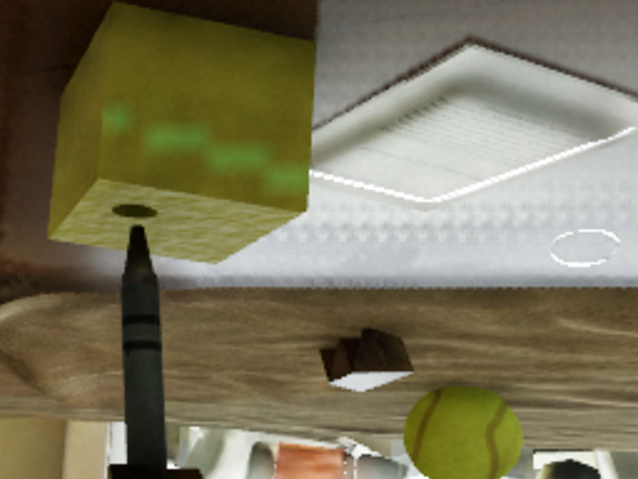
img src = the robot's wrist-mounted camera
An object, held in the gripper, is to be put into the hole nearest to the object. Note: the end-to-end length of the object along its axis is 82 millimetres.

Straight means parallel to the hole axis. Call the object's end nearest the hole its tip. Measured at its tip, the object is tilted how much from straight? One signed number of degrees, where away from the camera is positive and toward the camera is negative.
+8°

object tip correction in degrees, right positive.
6

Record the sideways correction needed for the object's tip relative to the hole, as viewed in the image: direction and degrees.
Right, 6°
